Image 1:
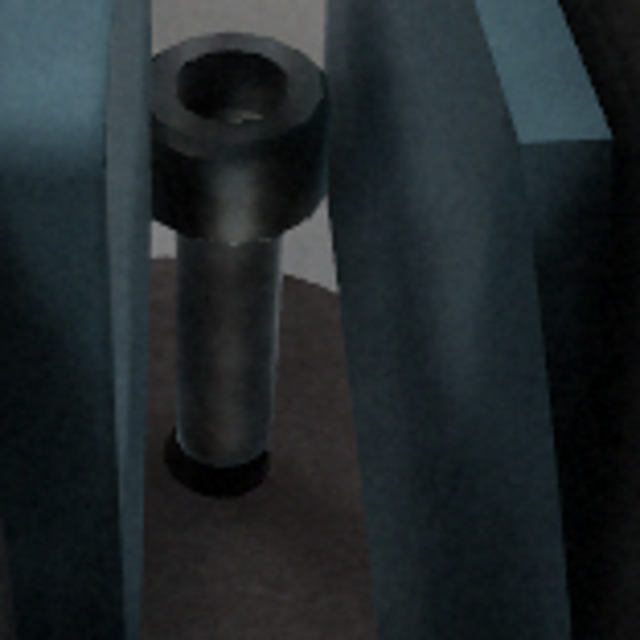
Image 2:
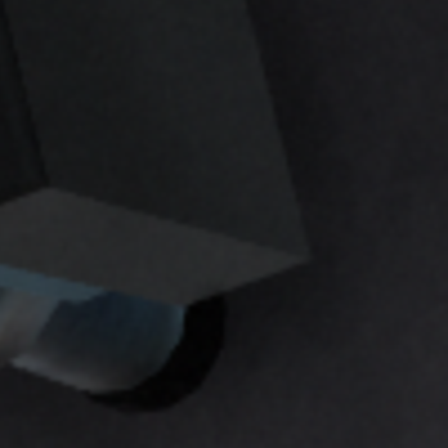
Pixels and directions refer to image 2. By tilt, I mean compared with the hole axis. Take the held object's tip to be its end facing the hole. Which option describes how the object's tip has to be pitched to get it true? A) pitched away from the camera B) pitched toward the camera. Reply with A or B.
B
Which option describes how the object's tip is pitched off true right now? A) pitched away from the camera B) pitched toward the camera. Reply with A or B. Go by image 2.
A
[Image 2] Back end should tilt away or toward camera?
away
